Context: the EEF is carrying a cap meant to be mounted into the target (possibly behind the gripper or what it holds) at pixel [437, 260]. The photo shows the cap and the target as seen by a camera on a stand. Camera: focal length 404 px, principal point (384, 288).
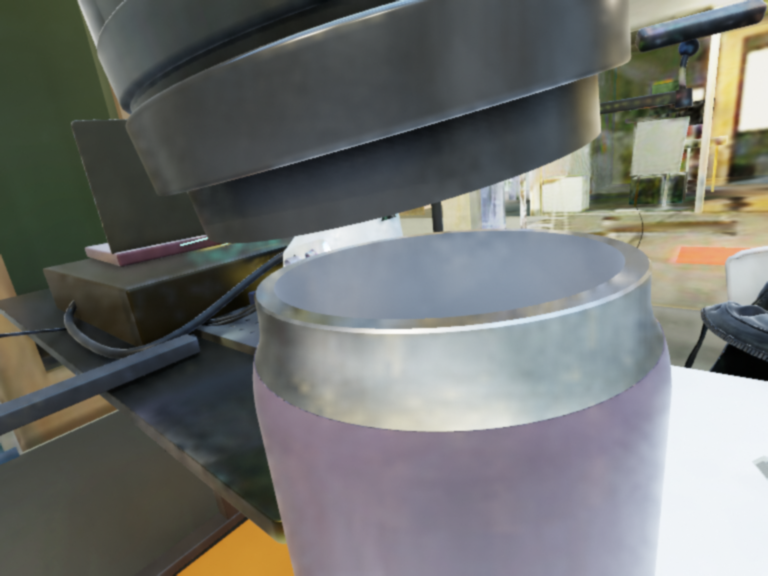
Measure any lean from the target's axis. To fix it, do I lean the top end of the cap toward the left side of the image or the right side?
Right side
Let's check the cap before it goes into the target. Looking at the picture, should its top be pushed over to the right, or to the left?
Right
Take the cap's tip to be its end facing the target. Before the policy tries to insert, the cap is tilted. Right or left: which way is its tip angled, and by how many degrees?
Right, 8 degrees
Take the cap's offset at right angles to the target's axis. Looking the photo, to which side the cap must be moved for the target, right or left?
Right
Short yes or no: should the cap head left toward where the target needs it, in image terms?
No
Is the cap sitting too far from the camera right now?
No
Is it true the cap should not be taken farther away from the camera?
No
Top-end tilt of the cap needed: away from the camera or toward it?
The top end needs tilting 7° away from the camera.
